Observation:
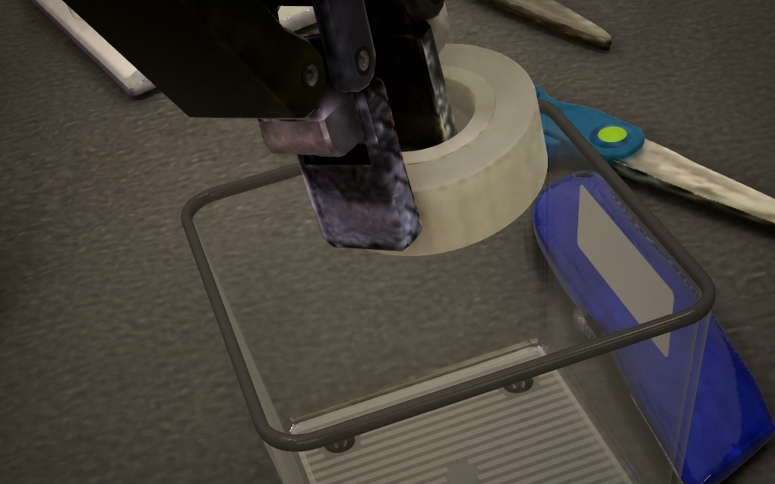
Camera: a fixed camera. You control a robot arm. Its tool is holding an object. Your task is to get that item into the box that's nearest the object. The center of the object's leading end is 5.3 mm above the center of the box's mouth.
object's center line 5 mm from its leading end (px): (429, 160)
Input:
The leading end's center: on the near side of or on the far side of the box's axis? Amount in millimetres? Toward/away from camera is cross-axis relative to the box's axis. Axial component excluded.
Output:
far side, 18.8 mm
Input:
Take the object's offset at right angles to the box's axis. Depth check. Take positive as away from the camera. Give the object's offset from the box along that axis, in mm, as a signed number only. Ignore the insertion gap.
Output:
+18.8
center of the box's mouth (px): (425, 243)
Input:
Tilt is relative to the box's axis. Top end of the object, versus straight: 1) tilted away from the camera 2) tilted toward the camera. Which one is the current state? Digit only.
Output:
2
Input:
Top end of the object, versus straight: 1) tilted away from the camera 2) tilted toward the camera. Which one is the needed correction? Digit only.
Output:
1
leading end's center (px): (433, 176)
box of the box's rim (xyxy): [182, 94, 719, 443]
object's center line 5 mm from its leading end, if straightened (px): (430, 158)
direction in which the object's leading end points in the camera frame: [0.21, 0.73, 0.65]
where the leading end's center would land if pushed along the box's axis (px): (436, 195)
